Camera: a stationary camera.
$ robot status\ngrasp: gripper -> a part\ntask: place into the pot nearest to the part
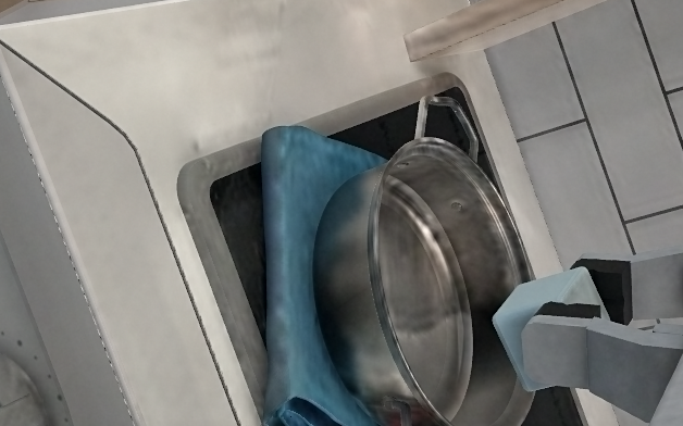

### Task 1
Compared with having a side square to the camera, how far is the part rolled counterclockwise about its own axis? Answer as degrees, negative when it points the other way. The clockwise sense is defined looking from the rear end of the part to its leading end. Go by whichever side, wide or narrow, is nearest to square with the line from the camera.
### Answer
20
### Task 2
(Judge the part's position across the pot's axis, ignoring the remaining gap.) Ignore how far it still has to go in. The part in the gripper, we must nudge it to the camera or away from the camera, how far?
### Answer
Away from the camera, 28 mm.
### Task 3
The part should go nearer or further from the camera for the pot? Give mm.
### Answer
Further, 28 mm.
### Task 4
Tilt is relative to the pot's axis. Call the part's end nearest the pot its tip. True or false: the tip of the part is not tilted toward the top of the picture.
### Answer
True
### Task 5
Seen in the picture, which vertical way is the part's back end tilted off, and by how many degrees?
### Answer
Up, 2°
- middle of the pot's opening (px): (464, 286)
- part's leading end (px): (519, 338)
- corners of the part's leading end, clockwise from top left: (515, 284), (549, 356), (524, 394), (488, 319)
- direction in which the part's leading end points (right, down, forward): [-0.79, 0.30, 0.53]
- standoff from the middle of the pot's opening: 29 mm
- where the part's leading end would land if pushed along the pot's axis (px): (434, 356)
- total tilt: 2 deg
